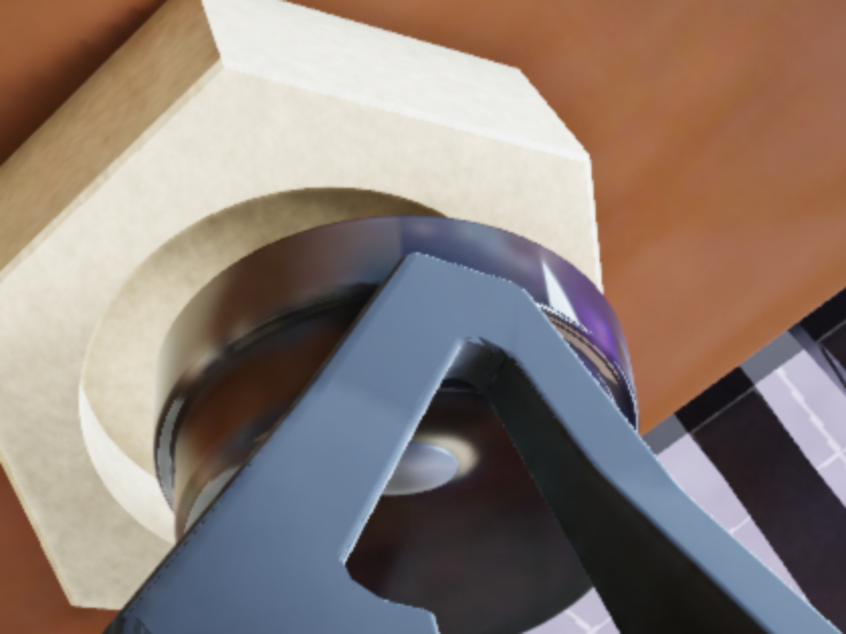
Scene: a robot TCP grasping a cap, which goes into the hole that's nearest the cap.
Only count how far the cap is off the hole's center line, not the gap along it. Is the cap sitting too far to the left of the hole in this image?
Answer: No
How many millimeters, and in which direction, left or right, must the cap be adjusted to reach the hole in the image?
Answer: 9.9 mm, left
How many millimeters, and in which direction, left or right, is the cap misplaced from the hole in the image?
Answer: 9.9 mm, right
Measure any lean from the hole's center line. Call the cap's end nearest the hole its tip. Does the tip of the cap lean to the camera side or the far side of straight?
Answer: It leans to the camera side, by 10°.
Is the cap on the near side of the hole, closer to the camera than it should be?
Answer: Yes
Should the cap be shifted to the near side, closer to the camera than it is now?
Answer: No
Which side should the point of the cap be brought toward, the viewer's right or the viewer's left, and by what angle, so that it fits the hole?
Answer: The viewer's left, 12°
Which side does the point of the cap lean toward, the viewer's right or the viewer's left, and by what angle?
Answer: The viewer's right, 12°
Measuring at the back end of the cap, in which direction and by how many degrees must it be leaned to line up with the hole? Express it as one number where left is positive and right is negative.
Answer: -12°
